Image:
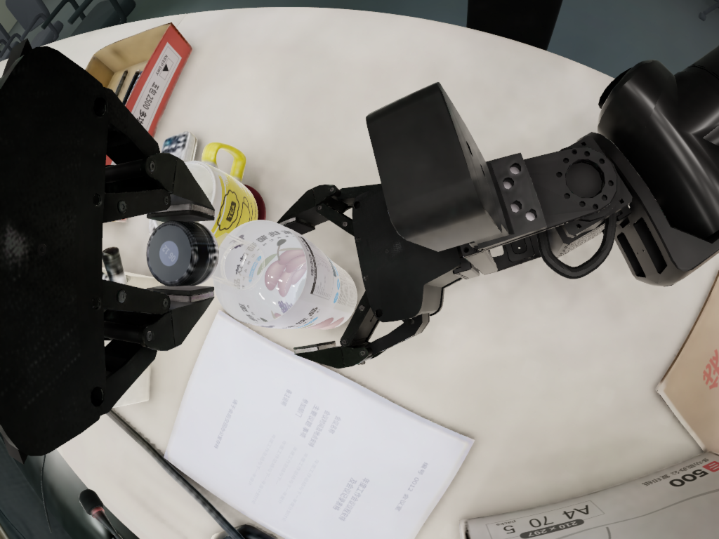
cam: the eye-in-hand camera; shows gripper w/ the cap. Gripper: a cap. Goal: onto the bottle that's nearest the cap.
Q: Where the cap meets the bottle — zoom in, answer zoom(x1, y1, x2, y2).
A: zoom(150, 210, 280, 340)
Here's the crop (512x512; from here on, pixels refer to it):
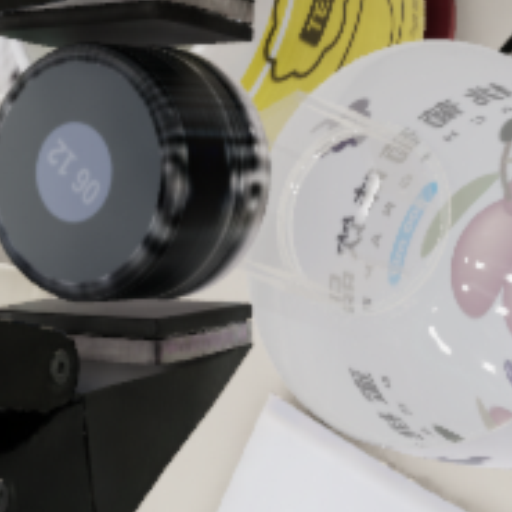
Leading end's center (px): (167, 173)
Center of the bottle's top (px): (291, 189)
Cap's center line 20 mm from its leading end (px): (75, 171)
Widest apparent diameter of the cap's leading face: 249 px
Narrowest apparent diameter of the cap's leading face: 200 px
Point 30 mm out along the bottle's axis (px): (149, 133)
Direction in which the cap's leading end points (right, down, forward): [0.11, -0.03, 0.99]
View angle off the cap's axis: 34°
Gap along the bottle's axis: 9 mm
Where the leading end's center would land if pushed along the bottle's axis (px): (206, 187)
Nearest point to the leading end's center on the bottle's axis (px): (253, 174)
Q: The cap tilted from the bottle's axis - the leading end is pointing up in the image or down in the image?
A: Up
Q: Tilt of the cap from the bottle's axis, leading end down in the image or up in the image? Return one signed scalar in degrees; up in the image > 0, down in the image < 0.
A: 10
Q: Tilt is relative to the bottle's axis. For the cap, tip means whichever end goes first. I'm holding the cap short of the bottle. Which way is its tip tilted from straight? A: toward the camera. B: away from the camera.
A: B
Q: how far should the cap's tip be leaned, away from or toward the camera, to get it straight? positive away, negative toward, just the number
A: -8°
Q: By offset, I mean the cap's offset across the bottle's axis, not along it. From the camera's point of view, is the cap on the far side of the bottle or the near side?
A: The far side
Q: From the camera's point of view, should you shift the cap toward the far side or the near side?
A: The near side
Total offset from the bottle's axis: 14 mm
